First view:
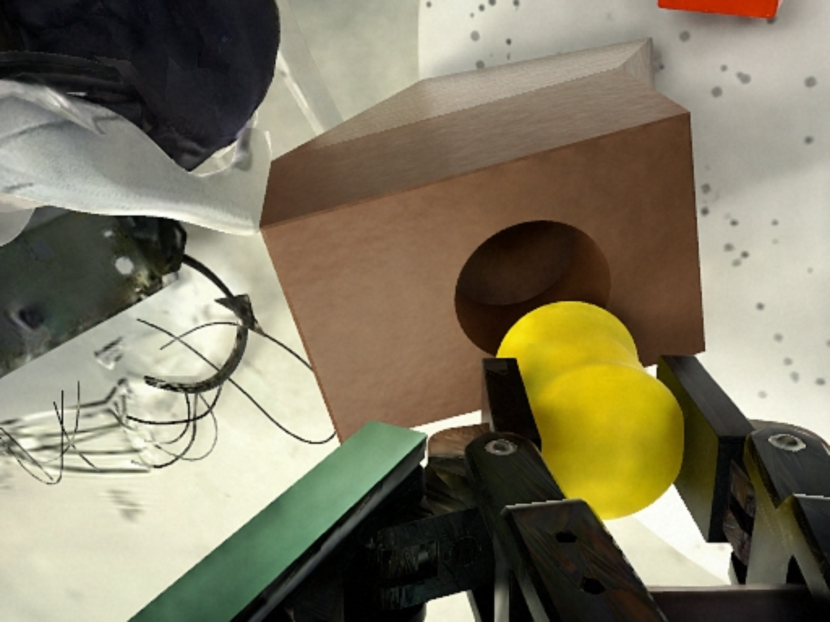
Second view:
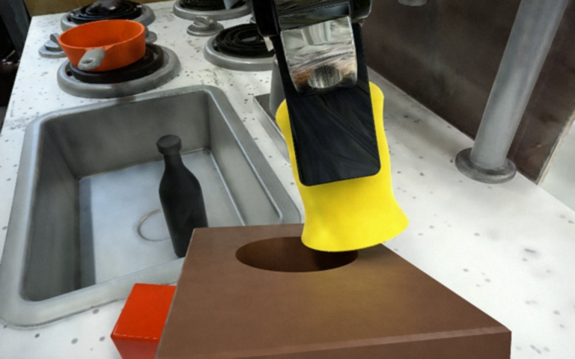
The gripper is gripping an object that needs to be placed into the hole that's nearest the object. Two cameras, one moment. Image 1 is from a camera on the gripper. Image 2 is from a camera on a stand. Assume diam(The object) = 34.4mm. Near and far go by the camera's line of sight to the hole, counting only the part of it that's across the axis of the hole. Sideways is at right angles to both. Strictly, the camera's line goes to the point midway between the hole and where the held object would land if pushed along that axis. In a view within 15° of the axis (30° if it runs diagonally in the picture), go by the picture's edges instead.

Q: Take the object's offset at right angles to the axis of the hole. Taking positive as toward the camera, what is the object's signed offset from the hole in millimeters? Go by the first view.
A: -20 mm
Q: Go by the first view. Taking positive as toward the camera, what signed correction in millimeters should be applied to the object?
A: +20 mm
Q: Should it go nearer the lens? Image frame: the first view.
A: Yes
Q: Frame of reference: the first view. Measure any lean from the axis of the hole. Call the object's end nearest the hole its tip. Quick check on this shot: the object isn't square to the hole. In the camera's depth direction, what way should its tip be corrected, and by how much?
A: Toward the camera, 13.8°
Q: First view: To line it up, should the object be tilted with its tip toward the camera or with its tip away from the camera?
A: Tilt it 13.8° with its tip toward the camera.
